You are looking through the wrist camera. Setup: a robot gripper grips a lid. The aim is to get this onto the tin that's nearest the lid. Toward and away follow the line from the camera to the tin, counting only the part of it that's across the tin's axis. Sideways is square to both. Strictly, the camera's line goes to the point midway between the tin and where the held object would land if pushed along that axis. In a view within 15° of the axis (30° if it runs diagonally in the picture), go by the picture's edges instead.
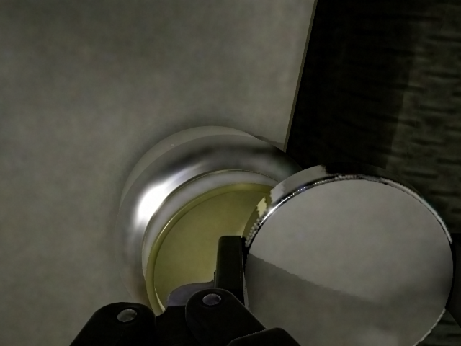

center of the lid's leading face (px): x=339, y=258
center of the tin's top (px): x=240, y=273
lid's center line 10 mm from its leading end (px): x=345, y=273
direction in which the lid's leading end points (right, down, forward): [0.02, -0.27, 0.96]
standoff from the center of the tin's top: 9.5 mm
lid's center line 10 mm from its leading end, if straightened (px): x=353, y=273
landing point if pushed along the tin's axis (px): x=327, y=246

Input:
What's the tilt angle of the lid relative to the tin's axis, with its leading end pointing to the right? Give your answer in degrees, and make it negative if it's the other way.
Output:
11

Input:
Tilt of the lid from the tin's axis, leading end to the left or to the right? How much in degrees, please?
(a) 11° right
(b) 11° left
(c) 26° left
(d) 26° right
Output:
a

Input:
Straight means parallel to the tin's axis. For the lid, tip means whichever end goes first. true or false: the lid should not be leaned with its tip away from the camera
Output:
true
